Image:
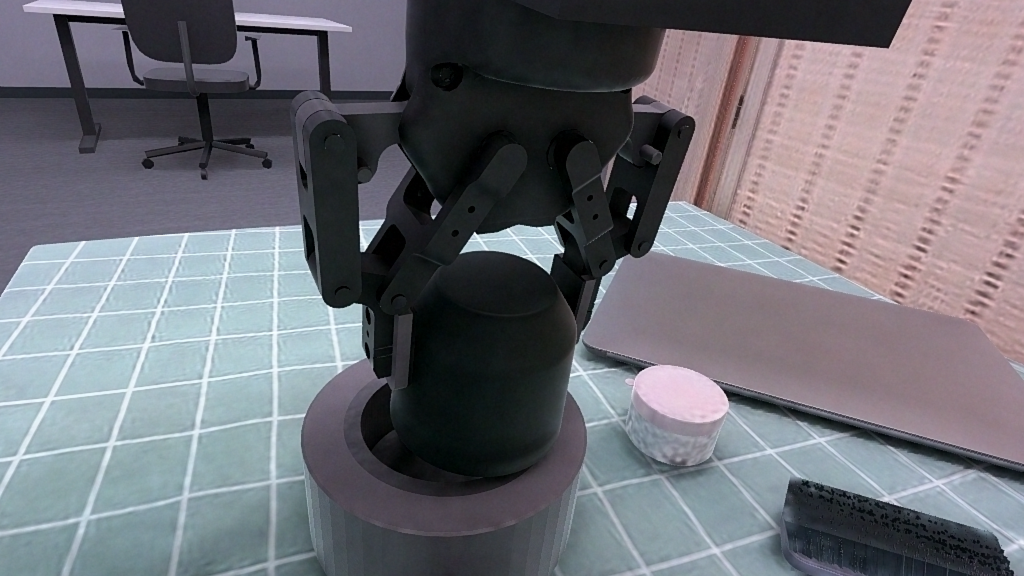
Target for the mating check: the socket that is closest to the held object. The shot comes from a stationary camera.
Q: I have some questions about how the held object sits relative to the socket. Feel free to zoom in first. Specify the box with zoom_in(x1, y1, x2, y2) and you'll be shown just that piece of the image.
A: zoom_in(300, 126, 750, 576)
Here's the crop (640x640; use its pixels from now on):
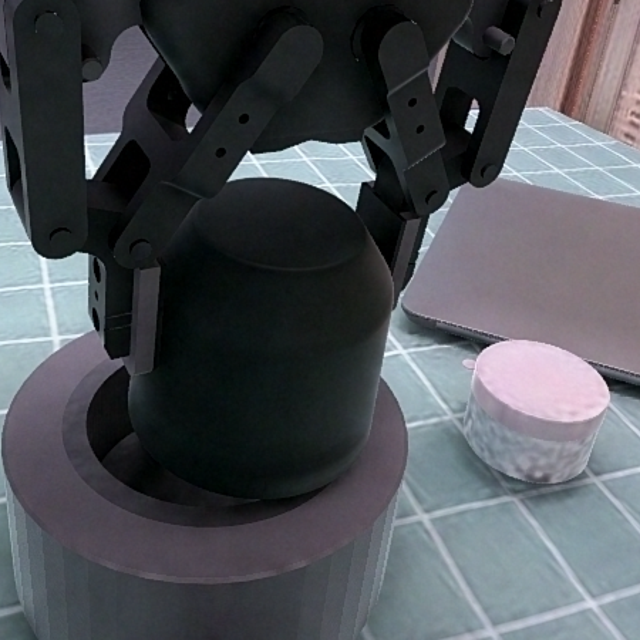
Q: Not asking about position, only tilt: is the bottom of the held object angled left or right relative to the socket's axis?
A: left
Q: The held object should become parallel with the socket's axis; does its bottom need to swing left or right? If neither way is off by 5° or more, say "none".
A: none
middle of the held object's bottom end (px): [252, 398]
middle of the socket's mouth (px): [211, 413]
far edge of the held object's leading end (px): [255, 321]
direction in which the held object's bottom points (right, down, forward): [-0.15, 0.83, 0.53]
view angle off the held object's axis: 45°
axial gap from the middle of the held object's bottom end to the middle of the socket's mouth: 7 mm
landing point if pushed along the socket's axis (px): [250, 416]
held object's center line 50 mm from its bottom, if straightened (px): [262, 260]
